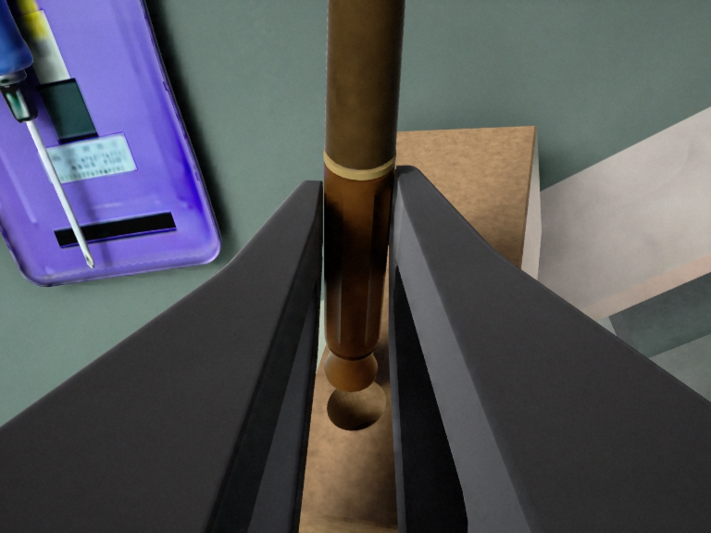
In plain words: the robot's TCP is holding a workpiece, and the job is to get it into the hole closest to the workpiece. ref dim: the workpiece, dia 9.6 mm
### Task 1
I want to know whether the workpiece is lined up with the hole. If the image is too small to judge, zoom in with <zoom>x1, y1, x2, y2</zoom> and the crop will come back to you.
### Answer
<zoom>200, 260, 440, 500</zoom>
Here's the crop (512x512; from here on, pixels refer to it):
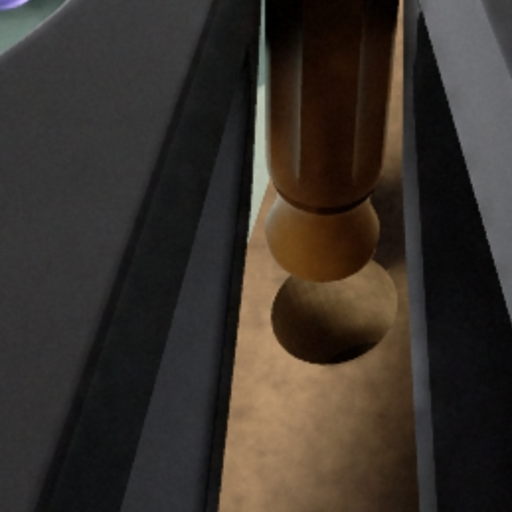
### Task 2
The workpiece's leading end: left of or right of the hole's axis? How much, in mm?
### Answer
1.2 mm right
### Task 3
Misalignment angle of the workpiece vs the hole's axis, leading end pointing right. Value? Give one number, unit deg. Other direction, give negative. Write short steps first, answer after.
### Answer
Leading end at (321, 238)
20 mm back along its center line: (328, 79)
If it were straight, that would be at (262, 82)
The difference has a component of 63.0 px right
At about 13.37 px/mm, that's 63.0 / 13.37 = 4.7 mm
Its back end leans asin(4.7 / 20) = 14° that way, so its leading end points left
Final answer: -14
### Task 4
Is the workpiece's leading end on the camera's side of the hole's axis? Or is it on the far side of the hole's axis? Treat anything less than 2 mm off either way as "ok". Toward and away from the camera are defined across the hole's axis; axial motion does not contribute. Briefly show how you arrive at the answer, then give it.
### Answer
Leading end at (321, 238), hole at (333, 307)
Gap along the axis ≈ 5.7 mm
Pushed straight in, it lands at (336, 276)
Its miss has a component of 27.6 px away from the camera
Scale that way ≈ 9.5 px/mm
Offset = 27.6 / 9.5 = 2.9 mm
Final answer: Far side
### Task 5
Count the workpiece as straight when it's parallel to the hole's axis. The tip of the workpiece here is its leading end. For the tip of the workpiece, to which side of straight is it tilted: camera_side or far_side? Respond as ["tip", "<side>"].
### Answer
["tip", "far_side"]
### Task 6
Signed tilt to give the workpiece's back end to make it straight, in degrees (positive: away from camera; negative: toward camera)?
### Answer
+5°
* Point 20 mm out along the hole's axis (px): (276, 163)
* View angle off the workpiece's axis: 36 degrees
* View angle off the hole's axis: 36 degrees
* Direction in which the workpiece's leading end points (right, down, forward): [-0.03, 0.70, 0.71]
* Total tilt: 14 degrees
